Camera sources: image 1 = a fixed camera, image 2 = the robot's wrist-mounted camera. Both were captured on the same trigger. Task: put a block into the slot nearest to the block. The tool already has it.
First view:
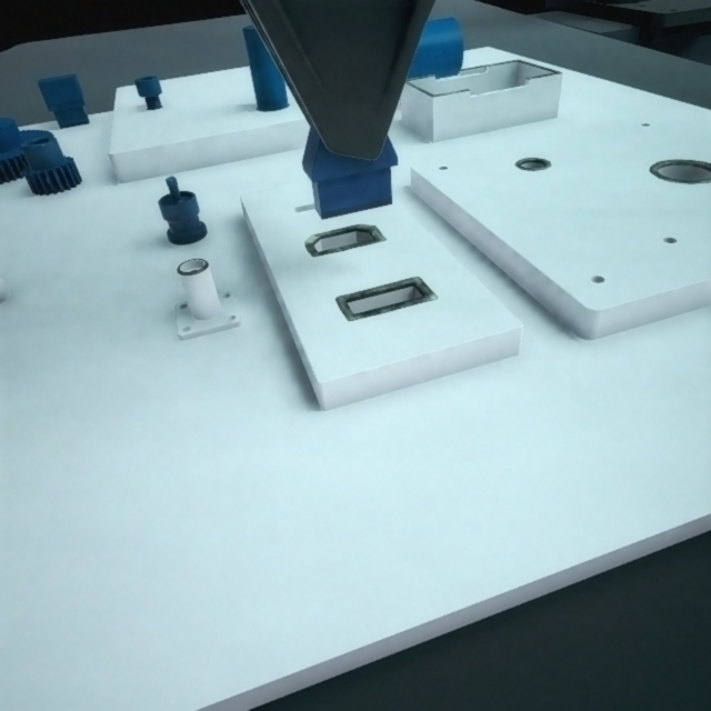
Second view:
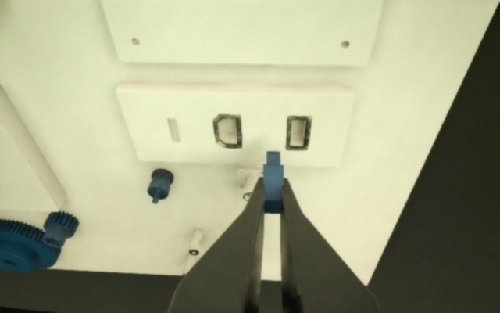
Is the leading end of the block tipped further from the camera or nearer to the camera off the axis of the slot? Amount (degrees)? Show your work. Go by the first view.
If it were straight, the block would be seen about 67° from end-on
It's seen about 66° from end-on
Its tail end leans 67 - 66 = 1° nearer to the camera, so its leading end points further from the camera
=> Further, 1 degree
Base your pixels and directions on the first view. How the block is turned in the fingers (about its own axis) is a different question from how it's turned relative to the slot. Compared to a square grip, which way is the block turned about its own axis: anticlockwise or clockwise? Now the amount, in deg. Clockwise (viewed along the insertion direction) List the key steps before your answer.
Across its leading end, its midline runs from [318, 214] to [387, 199]
Square in the fingers, that would run from [318, 214] to [387, 199]
So it's rolled about 0°
=> 0 degrees
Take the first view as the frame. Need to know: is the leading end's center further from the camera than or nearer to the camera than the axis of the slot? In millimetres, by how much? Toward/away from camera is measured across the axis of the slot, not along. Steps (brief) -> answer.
The first view: leading end at [353, 206], slot at [384, 297]
The second view: leading end at [273, 164], slot at [297, 134]
Let g be the gap along the axis, d the offset away from the first view's camera, and s the offset to the right in the first view
s ≈ -5.9 mm
In the first view it looks 23.1 mm out along the axis: 0.84 g + 0.54 d + 0.01 s = 23.1
In the second view it looks -12.6 mm across the axis (right is positive): -0.92 d + 0.39 s = -12.6
Solving: g = 20.4 mm, d = 11.2 mm
=> Further, 11.2 mm
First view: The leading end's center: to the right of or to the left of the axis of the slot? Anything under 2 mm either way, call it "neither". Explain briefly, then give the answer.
Leading end at [353, 206], slot at [384, 297]
Gap along the axis ≈ 20.3 mm
Pushed straight in, it lands at [360, 277]
Its miss has a component of 22.4 px to the left
Scale that way ≈ 3.78 px/mm
Offset = 22.4 / 3.78 = 5.9 mm
=> Left
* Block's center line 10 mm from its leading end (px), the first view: [350, 167]
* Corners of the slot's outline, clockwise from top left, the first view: [344, 299], [414, 281], [425, 295], [353, 314]
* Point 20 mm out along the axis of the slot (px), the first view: [379, 225]
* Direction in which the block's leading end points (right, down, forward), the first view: [0.08, 0.77, 0.63]
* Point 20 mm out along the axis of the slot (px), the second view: [298, 161]
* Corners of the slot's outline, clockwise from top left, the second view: [291, 119], [306, 119], [303, 147], [289, 147]
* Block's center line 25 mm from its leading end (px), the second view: [272, 205]
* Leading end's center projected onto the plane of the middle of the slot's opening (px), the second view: [273, 136]
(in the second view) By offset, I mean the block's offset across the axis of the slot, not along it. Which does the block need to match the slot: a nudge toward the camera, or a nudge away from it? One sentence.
It needs a nudge toward the camera.
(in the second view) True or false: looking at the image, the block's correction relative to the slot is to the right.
True
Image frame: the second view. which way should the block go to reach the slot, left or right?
right
